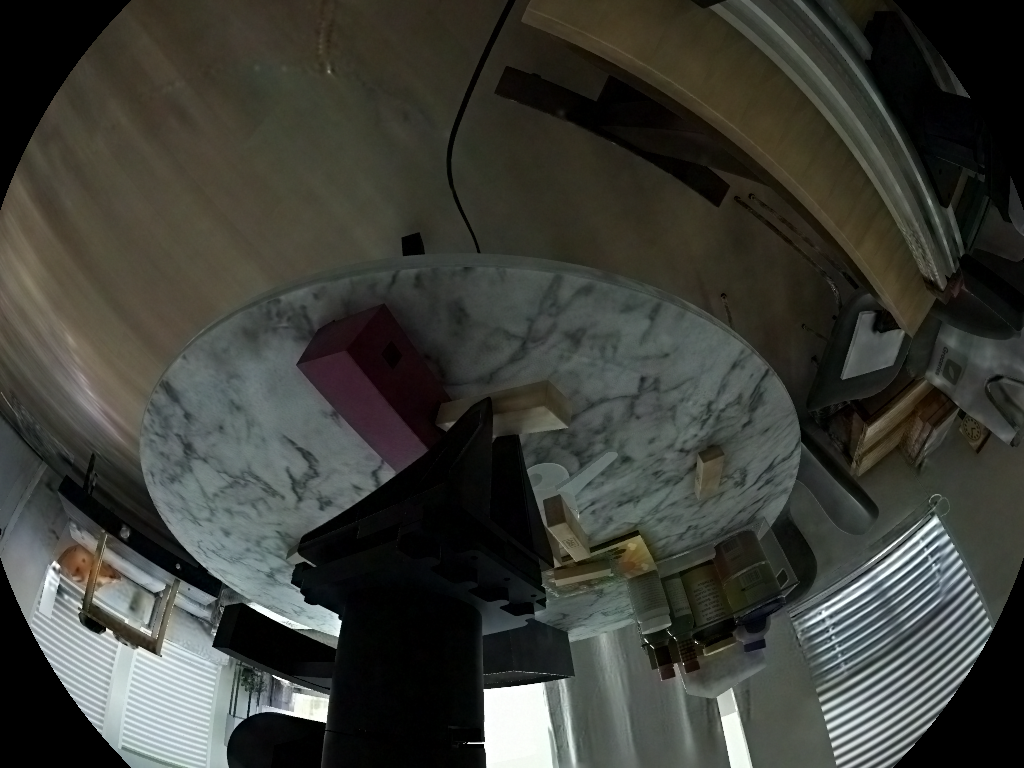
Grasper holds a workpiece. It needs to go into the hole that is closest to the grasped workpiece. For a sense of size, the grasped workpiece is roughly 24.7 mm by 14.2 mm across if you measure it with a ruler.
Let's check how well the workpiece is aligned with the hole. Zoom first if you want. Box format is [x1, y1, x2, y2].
[360, 310, 610, 560]
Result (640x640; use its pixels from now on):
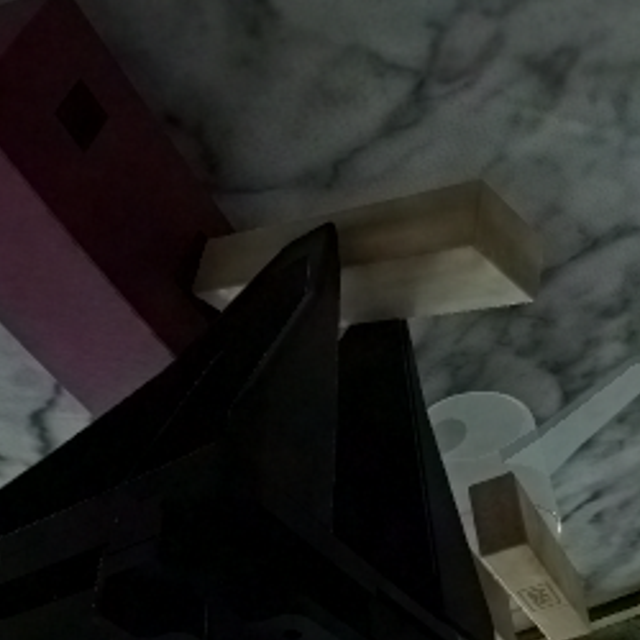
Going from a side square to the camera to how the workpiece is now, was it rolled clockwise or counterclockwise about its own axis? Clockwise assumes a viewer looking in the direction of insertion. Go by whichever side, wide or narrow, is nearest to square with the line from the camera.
Clockwise
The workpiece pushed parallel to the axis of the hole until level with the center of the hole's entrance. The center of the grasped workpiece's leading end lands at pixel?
(214, 290)
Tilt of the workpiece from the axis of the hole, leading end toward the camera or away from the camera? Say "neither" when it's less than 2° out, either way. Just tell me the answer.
Away
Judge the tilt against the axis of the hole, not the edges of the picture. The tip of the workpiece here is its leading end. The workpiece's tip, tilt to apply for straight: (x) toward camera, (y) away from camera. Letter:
x
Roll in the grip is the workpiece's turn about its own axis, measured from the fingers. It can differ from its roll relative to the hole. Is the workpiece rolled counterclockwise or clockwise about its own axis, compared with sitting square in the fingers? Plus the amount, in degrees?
Counterclockwise, 14°
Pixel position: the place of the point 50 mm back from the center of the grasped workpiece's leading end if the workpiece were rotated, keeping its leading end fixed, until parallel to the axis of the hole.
(424, 277)
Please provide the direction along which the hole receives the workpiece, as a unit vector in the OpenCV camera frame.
[-0.88, 0.10, 0.46]
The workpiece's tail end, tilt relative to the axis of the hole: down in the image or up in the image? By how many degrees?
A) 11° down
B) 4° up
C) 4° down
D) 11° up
B
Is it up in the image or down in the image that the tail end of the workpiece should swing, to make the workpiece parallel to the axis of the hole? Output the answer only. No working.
Down
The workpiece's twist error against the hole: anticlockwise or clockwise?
The twist error is anticlockwise.
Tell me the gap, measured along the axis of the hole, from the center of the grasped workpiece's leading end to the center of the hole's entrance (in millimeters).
5.8 mm
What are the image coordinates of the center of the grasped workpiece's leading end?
(233, 289)
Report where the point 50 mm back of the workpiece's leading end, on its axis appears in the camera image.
(403, 260)
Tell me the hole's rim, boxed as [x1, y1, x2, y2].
[172, 227, 252, 349]
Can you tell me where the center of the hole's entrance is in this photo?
(214, 289)
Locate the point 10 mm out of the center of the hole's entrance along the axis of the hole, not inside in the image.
(248, 287)
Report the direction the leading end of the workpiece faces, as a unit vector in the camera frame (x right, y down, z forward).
[-0.79, 0.18, 0.58]
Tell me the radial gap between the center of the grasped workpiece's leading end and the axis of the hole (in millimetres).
0.2 mm
